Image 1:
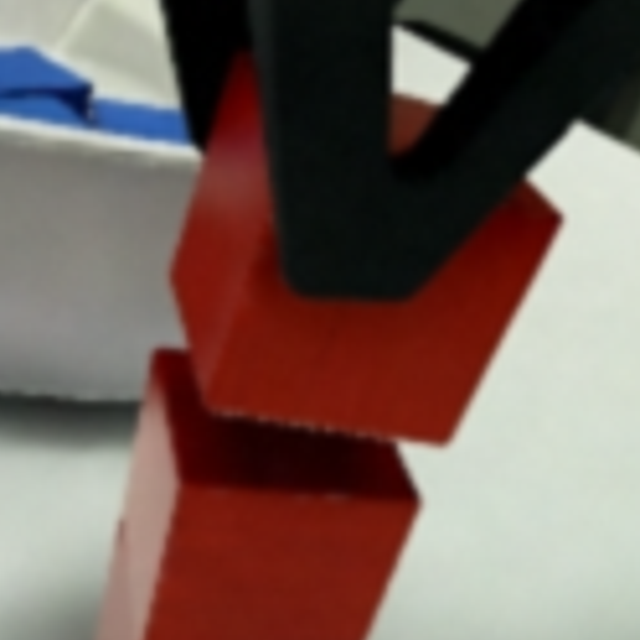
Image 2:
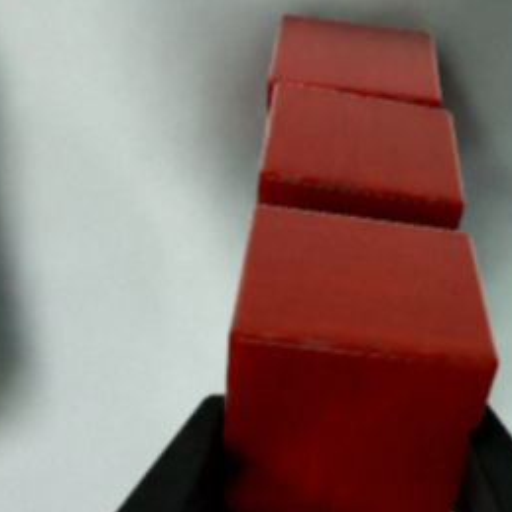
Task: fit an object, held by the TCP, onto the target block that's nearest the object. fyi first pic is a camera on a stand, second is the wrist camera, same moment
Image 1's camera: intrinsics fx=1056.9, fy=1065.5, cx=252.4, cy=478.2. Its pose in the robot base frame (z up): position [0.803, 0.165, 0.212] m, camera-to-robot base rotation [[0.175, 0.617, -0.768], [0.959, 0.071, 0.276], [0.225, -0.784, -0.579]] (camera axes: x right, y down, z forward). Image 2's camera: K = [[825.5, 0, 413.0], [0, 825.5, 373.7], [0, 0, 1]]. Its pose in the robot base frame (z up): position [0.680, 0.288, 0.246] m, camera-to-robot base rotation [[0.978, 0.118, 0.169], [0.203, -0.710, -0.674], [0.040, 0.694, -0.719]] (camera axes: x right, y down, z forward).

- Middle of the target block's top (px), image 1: (282, 417)
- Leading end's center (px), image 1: (300, 360)
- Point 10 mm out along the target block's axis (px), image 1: (301, 352)
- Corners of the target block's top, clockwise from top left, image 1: (152, 342), (363, 365), (428, 502), (180, 484)
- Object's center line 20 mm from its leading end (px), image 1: (357, 216)
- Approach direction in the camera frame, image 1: [-0.22, 0.78, 0.58]
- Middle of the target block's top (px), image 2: (349, 271)
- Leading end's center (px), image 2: (350, 306)
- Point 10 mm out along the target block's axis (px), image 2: (348, 310)
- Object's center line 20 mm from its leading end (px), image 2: (350, 390)
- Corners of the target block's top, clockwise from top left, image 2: (258, 170), (468, 203), (424, 354), (244, 332)
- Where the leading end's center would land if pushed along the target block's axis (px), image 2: (350, 271)
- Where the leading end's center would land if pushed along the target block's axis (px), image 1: (283, 418)
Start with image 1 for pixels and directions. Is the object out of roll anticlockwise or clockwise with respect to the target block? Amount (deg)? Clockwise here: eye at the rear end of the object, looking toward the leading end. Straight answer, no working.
1° anticlockwise
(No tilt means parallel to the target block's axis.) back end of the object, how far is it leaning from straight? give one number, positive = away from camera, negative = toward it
+2°
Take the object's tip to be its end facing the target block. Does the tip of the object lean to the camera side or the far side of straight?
It leans to the camera side, by 2°.
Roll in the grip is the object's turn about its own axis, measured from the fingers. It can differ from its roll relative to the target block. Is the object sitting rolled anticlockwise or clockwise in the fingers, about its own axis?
Clockwise
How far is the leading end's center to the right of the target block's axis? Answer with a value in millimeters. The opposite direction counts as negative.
0.2
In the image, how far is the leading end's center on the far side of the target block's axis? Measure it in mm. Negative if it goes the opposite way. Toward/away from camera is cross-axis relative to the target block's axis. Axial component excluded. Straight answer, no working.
-0.2
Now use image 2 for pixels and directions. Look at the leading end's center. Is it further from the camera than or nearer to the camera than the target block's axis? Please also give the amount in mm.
0.1 mm nearer
